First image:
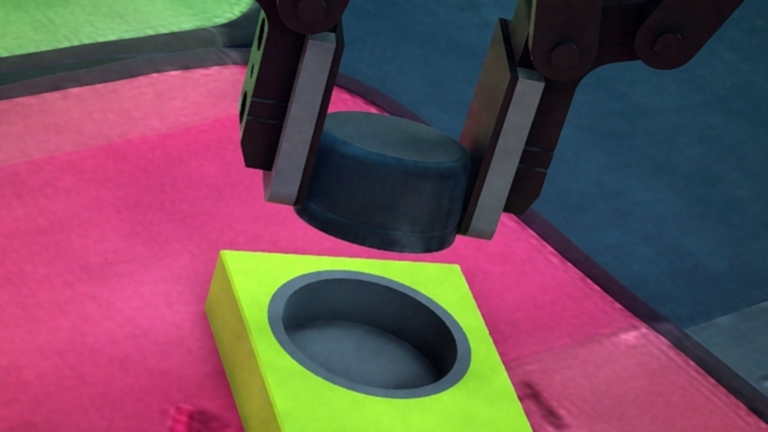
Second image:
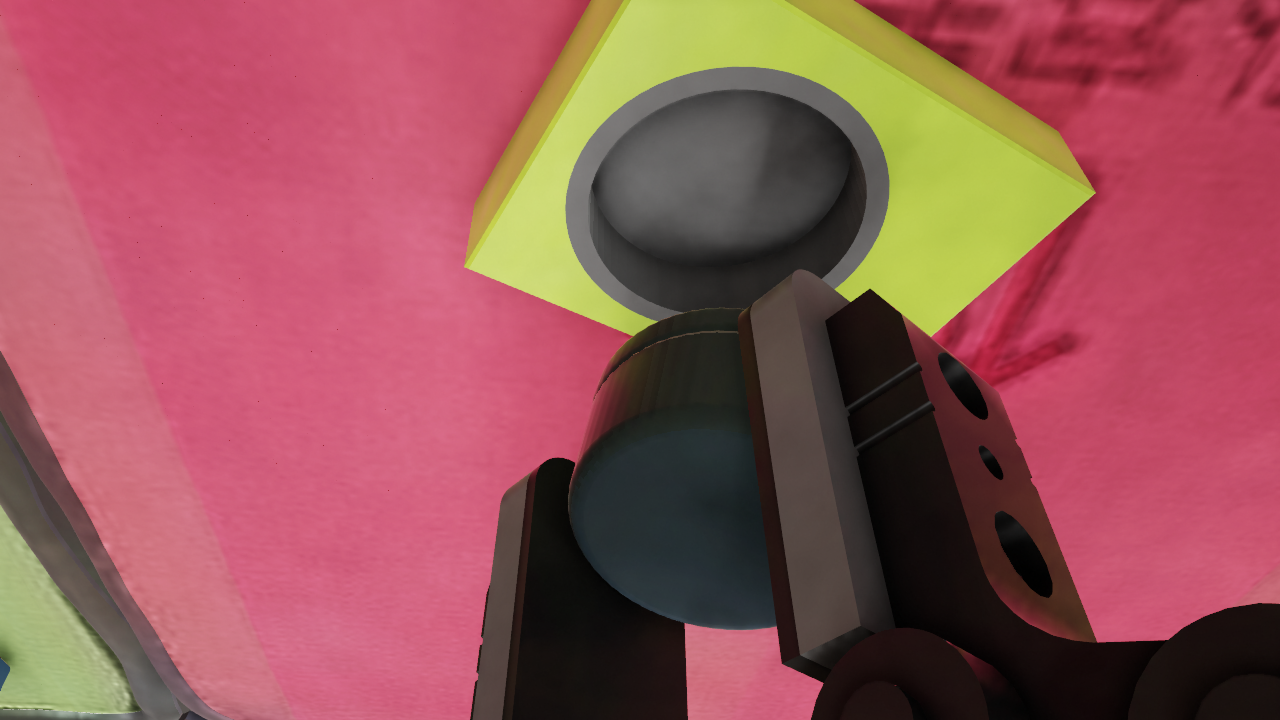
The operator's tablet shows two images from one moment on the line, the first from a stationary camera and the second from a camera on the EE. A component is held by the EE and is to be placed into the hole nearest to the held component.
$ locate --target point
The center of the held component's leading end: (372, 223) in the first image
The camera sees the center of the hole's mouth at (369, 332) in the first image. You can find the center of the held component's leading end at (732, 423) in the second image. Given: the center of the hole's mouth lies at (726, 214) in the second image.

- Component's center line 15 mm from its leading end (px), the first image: (390, 149)
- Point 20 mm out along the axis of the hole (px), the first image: (395, 250)
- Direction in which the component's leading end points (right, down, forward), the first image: [-0.22, 0.93, 0.30]
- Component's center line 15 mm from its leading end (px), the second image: (718, 518)
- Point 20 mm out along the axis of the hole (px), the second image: (742, 322)
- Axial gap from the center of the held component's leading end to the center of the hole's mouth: 28 mm
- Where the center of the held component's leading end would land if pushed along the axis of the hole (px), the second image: (713, 263)
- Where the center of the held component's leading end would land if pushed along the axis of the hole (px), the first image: (337, 340)
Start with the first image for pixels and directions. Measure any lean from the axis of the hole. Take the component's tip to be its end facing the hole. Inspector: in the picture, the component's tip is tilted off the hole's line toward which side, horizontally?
Right
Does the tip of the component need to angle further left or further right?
Further left
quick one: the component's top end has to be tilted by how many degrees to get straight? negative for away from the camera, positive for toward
+14.5°
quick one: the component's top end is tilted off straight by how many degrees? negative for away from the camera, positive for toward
-14.5°
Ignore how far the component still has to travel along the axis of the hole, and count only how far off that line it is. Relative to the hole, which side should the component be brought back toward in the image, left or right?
Right
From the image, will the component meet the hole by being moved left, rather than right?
No
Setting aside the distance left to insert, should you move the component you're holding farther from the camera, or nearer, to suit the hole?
Farther
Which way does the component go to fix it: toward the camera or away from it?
Away from the camera, 6 mm.
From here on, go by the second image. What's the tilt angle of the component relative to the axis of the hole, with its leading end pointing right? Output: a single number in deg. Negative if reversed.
+9.4
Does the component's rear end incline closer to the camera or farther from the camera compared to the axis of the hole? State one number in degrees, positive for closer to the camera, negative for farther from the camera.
+11.6
